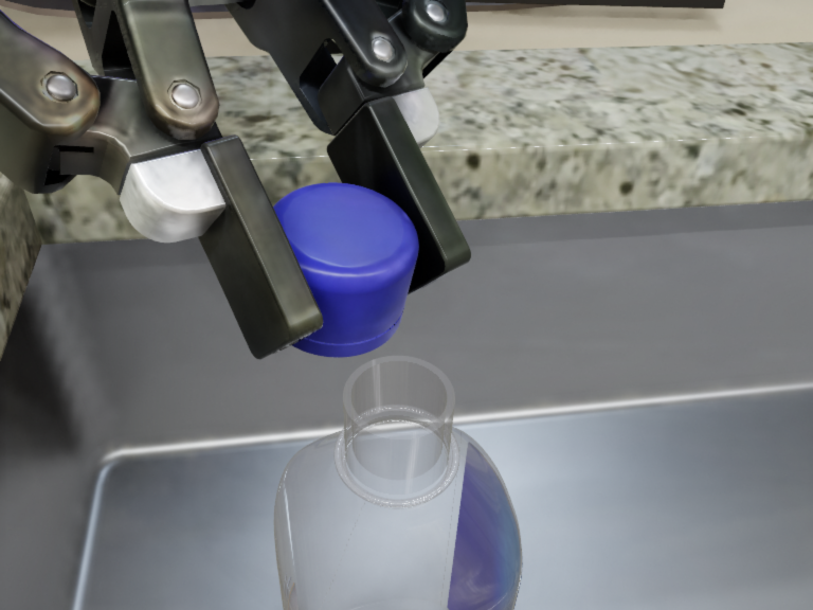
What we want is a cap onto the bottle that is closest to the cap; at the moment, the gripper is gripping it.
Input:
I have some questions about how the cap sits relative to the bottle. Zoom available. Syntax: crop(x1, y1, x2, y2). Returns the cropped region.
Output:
crop(110, 190, 510, 590)
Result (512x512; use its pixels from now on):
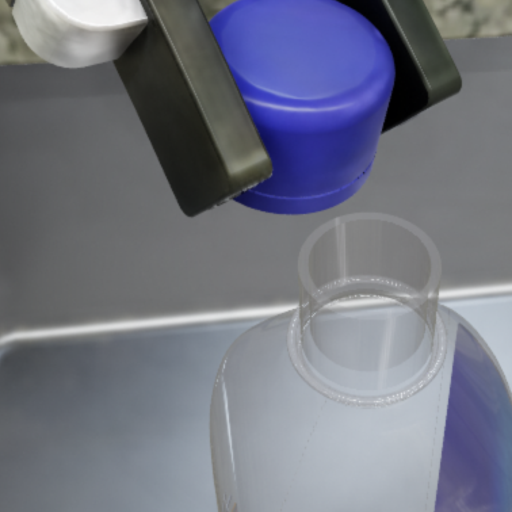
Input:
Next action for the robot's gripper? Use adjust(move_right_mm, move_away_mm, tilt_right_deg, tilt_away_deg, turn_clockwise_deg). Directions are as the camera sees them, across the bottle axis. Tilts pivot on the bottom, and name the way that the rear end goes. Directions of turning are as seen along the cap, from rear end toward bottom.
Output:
adjust(14.6, -6.9, -7, 5, 0)
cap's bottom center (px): (284, 145)
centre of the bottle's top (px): (370, 263)
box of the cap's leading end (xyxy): [192, 84, 373, 216]
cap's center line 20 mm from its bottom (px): (297, 55)
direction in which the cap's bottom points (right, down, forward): [-0.17, 0.68, 0.71]
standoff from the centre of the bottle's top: 2.1 cm
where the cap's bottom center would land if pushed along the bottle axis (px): (287, 234)
